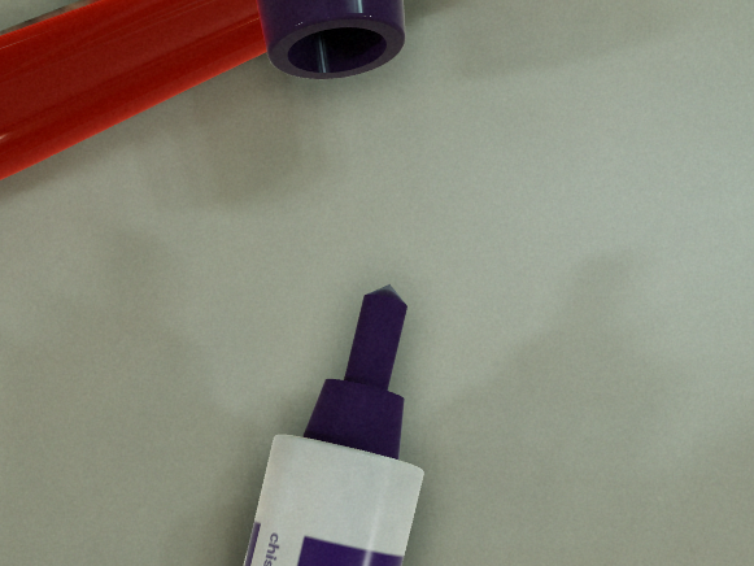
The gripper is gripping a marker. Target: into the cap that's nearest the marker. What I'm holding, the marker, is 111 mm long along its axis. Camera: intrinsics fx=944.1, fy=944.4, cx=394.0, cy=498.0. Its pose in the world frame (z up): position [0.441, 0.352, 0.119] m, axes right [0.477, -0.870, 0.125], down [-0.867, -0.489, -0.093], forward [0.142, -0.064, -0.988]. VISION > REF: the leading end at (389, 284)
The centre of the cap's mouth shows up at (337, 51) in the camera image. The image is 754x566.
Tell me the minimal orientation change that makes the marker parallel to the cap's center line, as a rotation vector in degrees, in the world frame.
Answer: [-2, -1, 21]
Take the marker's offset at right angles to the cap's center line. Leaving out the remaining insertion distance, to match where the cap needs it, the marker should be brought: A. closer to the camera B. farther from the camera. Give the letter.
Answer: B
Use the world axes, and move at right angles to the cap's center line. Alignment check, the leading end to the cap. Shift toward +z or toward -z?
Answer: -z
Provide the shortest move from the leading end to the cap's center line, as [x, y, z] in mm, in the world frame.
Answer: [-0.9, 1.8, -3.1]
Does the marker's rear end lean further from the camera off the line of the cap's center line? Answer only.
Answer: No
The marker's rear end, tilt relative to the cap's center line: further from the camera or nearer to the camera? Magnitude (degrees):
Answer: Nearer, 3°
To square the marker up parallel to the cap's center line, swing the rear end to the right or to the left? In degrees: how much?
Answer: Right, 21°
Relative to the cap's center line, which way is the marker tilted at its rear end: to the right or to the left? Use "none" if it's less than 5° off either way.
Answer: Left
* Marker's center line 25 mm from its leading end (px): (337, 504)
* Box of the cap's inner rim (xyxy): [287, 27, 386, 72]
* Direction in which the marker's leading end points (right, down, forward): [0.23, -0.97, 0.01]
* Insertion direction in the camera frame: [-0.13, -0.99, -0.04]
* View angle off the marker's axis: 77°
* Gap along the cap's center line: 27.0 mm
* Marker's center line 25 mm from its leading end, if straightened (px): (419, 508)
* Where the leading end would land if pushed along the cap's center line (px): (357, 37)
